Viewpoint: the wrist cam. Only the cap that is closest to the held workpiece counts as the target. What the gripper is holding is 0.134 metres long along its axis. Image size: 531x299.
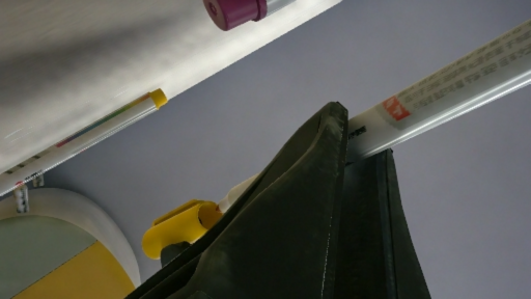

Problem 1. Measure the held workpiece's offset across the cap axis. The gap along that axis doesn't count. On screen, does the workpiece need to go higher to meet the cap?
No
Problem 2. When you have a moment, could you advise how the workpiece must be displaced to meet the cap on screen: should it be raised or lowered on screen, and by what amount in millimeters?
Lowered, 1.0 mm
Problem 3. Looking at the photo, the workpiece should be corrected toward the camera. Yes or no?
Yes
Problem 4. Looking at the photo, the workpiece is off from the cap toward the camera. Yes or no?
No
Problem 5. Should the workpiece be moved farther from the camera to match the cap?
No
